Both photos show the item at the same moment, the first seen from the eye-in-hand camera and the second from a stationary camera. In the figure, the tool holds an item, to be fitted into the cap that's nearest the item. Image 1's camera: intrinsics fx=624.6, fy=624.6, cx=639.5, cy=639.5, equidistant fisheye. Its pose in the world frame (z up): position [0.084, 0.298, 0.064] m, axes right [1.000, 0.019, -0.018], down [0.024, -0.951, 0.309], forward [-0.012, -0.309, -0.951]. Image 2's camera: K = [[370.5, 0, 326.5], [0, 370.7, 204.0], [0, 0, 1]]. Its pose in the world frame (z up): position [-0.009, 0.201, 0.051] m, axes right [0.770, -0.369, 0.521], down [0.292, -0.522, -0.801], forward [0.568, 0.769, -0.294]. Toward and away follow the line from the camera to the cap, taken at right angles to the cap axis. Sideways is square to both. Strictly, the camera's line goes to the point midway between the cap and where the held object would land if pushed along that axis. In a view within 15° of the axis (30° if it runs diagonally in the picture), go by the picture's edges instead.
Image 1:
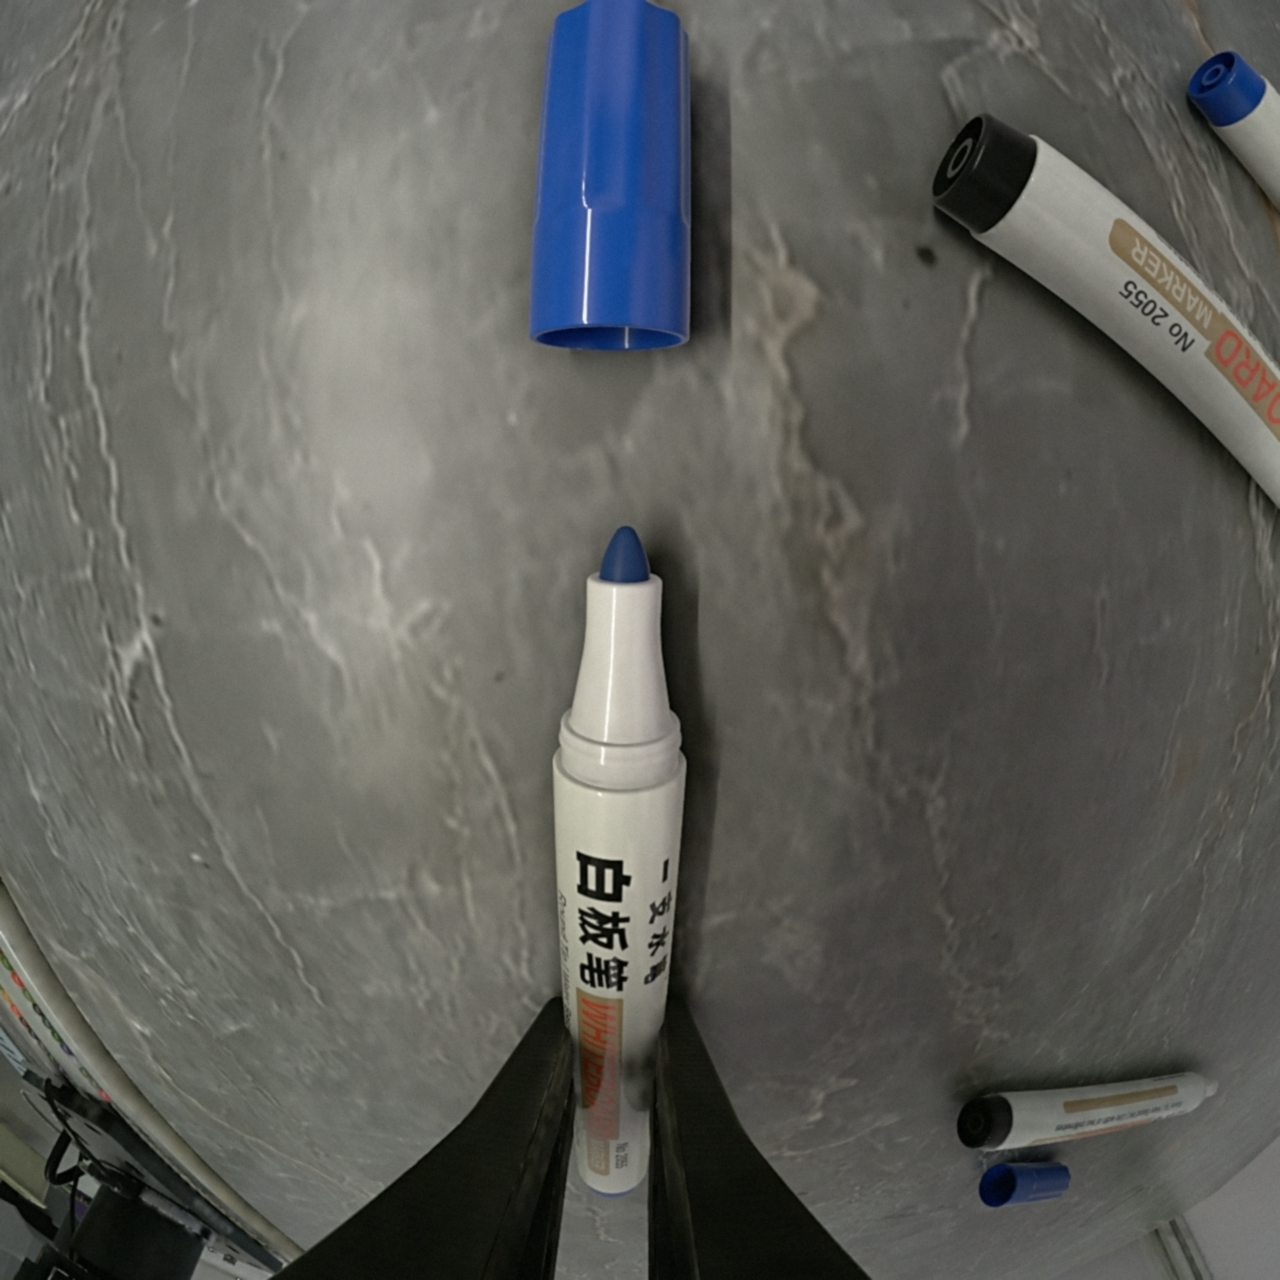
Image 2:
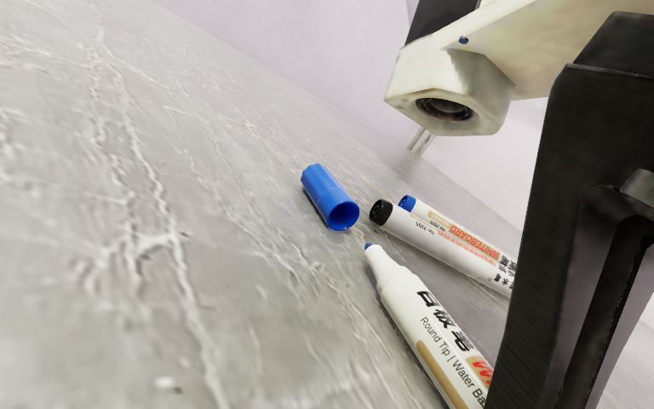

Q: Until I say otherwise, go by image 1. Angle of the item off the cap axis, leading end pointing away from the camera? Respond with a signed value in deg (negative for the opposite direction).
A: 0
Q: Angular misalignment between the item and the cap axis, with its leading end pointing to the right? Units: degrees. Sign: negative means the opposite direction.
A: 1
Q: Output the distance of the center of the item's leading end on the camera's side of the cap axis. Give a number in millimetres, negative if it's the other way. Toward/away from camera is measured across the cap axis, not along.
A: 0
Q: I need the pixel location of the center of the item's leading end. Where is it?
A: [626, 525]
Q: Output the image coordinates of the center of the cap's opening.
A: [608, 339]
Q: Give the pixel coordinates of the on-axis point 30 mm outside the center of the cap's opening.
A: [605, 661]
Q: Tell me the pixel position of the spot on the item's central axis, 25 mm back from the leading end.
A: [619, 769]
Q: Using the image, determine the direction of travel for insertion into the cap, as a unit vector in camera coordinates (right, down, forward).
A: [0.02, -0.95, -0.31]
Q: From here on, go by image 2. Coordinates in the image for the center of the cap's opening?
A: [343, 216]
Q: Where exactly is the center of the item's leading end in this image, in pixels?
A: [366, 243]
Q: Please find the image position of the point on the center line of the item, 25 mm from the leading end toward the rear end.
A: [402, 292]
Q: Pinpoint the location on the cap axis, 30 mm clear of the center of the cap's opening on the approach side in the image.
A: [380, 266]
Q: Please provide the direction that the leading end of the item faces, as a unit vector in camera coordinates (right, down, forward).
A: [-0.35, -0.52, 0.78]
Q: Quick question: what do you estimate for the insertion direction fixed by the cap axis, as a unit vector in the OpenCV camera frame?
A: [-0.37, -0.52, 0.77]
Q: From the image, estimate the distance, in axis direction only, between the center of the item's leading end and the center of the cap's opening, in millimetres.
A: 17
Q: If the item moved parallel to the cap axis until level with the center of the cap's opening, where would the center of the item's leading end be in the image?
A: [347, 217]
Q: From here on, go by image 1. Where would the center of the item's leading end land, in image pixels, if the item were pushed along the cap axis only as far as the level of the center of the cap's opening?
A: [629, 339]
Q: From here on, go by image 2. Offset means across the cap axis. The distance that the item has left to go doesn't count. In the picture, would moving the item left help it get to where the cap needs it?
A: Yes
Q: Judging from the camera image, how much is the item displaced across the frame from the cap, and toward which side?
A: 1 mm toward the right
